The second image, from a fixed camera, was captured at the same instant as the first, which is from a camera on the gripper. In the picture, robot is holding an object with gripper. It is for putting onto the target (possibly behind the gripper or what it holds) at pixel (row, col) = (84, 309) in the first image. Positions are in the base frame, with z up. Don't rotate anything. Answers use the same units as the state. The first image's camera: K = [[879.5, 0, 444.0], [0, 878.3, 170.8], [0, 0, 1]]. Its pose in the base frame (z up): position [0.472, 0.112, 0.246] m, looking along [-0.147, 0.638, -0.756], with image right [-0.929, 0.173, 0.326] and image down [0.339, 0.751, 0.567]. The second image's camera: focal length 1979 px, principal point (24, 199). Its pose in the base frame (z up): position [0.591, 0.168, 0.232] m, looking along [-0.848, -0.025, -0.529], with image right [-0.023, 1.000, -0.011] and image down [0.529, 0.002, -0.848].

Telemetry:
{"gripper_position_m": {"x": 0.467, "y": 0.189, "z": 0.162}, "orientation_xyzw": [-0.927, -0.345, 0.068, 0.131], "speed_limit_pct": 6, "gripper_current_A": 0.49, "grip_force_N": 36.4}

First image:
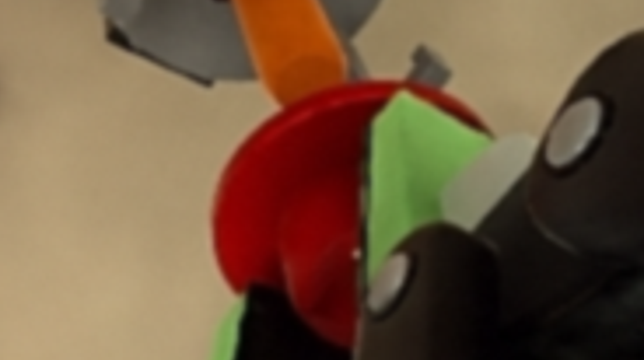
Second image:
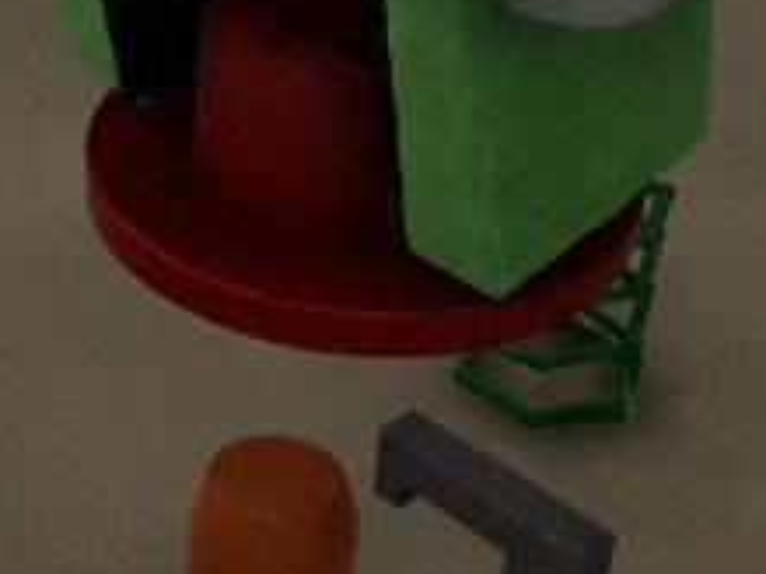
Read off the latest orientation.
[-0.927, -0.345, 0.068, 0.131]
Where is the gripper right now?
{"x": 0.467, "y": 0.189, "z": 0.162}
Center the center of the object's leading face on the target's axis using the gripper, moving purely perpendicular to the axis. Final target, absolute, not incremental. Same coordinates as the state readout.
{"x": 0.467, "y": 0.184, "z": 0.162}
